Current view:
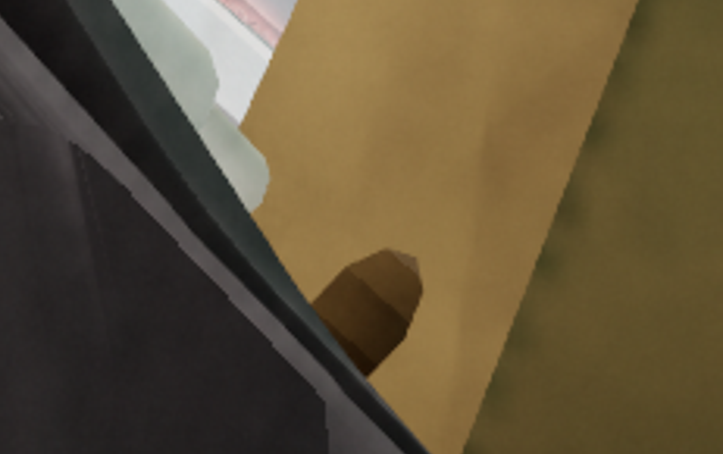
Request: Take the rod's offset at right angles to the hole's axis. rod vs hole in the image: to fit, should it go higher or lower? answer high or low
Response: low

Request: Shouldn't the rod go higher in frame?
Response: No

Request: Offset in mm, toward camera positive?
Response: -1.6 mm

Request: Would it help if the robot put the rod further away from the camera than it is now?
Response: No

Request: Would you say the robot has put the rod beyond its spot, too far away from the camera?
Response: Yes

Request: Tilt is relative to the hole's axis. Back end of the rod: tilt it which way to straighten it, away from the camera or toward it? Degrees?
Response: Away from the camera, 17°

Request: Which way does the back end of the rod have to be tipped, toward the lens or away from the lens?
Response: Away from the lens

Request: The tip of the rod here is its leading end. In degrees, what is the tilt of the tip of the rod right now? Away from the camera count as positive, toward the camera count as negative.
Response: +17°
